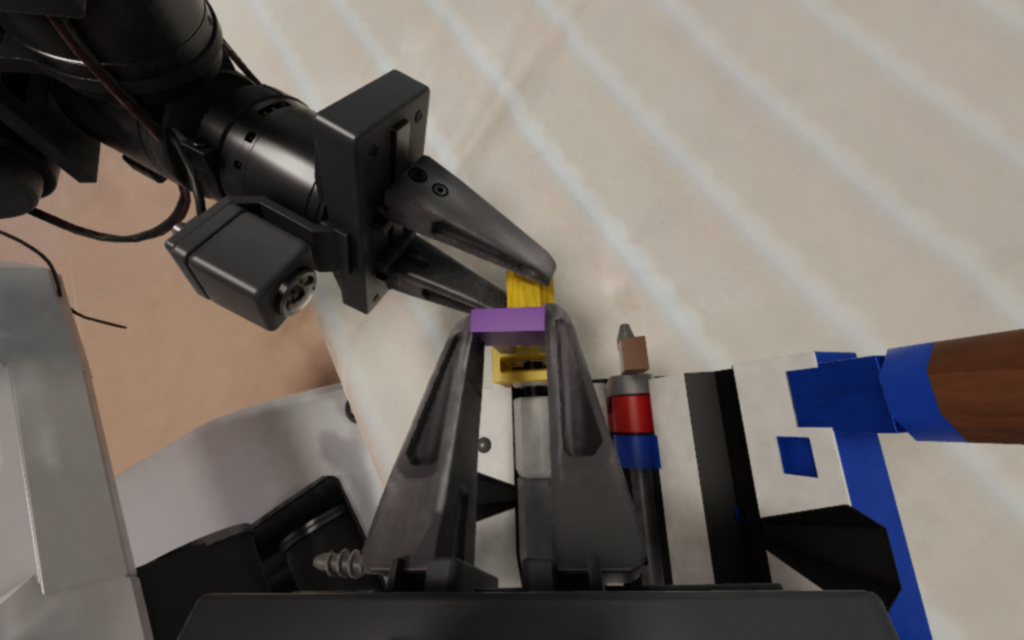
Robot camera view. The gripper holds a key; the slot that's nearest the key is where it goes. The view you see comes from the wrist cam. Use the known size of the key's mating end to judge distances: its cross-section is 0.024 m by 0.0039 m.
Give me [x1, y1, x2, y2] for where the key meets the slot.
[470, 280, 590, 400]
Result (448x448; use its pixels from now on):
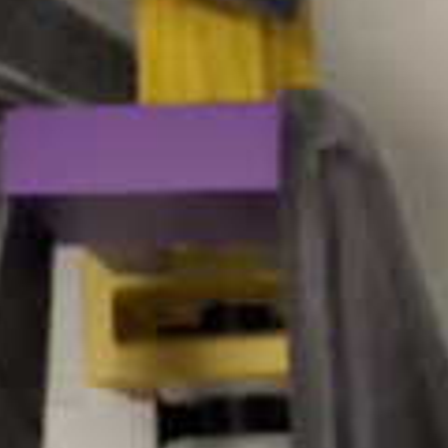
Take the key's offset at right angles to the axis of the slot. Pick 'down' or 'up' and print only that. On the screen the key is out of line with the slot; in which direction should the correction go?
down
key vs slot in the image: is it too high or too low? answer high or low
high
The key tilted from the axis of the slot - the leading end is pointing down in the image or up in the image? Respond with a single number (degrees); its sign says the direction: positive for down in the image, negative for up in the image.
4
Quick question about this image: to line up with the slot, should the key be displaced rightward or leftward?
It should be displaced leftward.
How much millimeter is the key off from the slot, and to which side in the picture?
0.9 mm to the right
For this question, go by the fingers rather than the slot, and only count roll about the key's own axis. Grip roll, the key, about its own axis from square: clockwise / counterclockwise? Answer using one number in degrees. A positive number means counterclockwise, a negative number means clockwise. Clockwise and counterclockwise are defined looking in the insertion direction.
-6
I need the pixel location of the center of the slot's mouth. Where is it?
(220, 311)
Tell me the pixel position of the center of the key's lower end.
(223, 263)
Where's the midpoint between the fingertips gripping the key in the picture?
(158, 150)
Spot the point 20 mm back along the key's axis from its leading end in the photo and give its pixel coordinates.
(189, 217)
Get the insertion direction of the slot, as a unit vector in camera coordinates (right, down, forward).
[0.19, 0.24, 0.95]
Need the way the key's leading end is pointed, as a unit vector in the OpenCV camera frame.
[0.21, 0.30, 0.93]
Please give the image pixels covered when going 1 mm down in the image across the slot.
8.8
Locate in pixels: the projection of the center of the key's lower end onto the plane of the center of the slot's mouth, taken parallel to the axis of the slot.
(228, 268)
